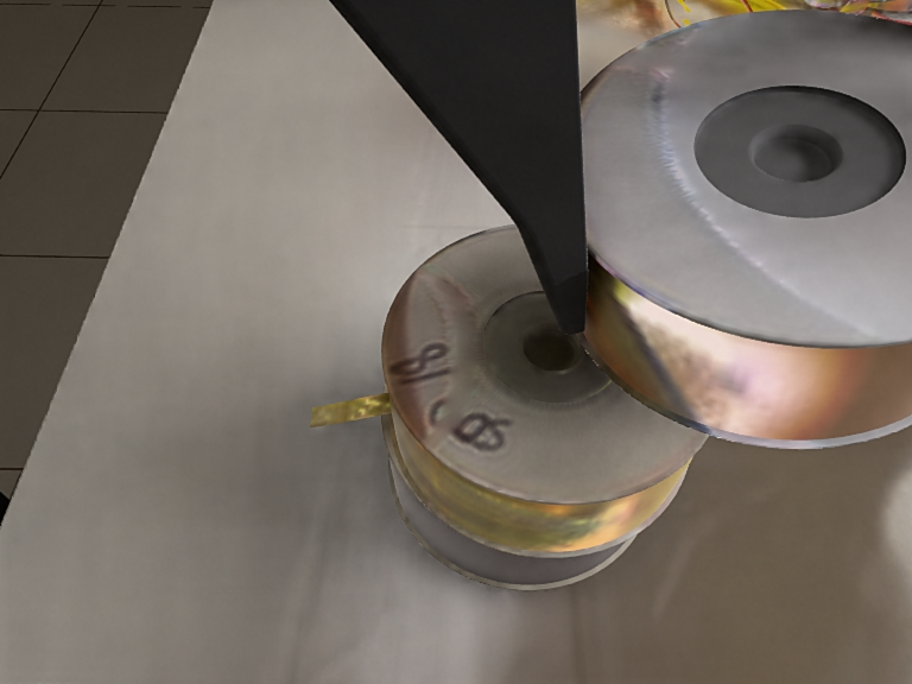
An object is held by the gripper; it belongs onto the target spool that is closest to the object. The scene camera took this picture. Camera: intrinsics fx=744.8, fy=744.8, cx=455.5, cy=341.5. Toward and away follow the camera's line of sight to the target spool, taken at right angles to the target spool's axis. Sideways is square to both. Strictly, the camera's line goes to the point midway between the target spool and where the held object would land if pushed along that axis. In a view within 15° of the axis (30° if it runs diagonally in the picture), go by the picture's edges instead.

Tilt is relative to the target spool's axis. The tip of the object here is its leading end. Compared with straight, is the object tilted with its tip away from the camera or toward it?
It's tilted with its tip away from the camera.
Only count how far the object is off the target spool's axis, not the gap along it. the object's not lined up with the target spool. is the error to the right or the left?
to the right
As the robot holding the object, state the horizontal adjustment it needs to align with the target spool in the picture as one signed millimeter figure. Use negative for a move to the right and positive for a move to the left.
+31.5 mm
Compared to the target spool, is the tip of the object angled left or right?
Right.
